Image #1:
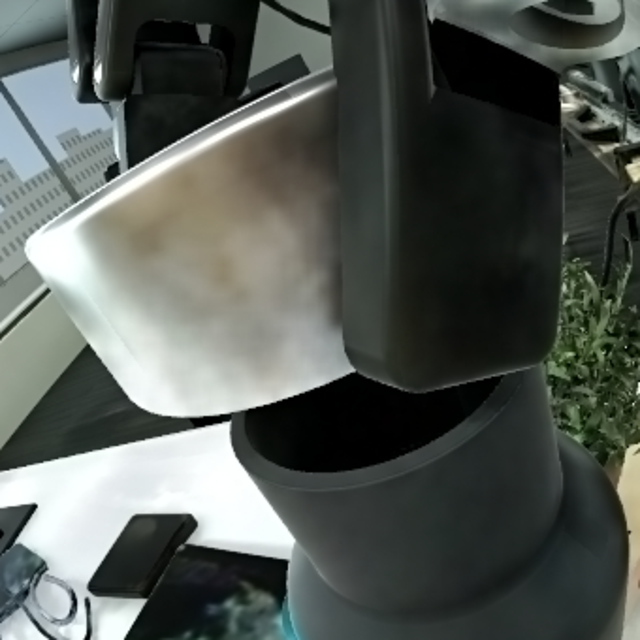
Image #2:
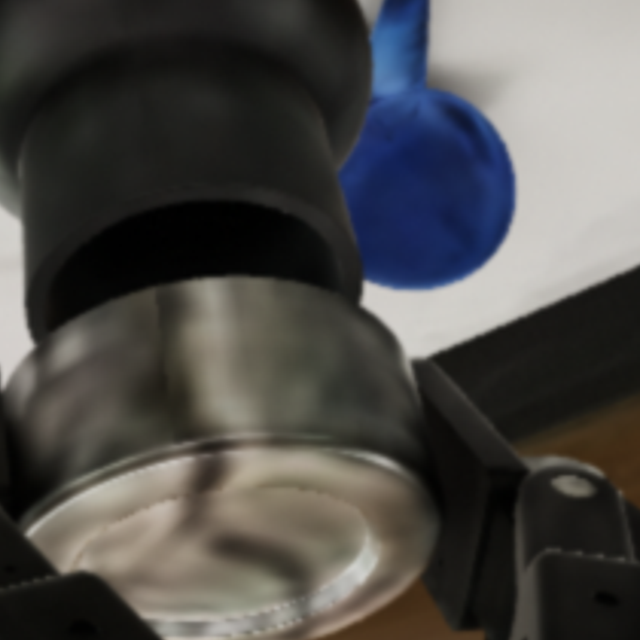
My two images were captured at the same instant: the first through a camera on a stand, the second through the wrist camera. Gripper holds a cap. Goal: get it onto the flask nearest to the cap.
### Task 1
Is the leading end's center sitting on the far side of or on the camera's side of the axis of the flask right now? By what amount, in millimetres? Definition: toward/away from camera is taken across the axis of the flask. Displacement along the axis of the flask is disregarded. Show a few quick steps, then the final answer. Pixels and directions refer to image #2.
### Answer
Image #2: leading end at (205, 416), flask at (196, 308)
Image #1: leading end at (309, 275), flask at (371, 363)
Let g be the gap along the axis, d the offset away from image #2's camera, and s the offset to the right in image #2
s ≈ -1.0 mm
In image #2 it looks 14.3 mm out along the axis: 0.77 g + 0.63 d = 14.3
In image #1 it looks 13.9 mm out along the axis: 0.86 g - 0.36 d - 0.37 s = 13.9
Solving: g = 16.7 mm, d = 2.3 mm
So: 2.3 mm to the far side
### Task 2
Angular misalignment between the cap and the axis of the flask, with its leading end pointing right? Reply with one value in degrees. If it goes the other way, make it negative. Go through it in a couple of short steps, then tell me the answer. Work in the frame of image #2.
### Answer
Leading end at (205, 416)
20 mm back along its center line: (223, 546)
If it were straight, that would be at (223, 547)
The difference has a component of 0.8 px right
At about 8.04 px/mm, that's 0.8 / 8.04 = 0.1 mm
Its tail end leans asin(0.1 / 20) = 0° that way
So: 0
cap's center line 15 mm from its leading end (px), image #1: (256, 175)
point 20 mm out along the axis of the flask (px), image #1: (313, 245)
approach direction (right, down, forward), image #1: [0.48, 0.71, 0.51]
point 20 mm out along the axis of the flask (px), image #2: (214, 426)
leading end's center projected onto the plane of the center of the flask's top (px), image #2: (191, 319)
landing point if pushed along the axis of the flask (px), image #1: (358, 373)
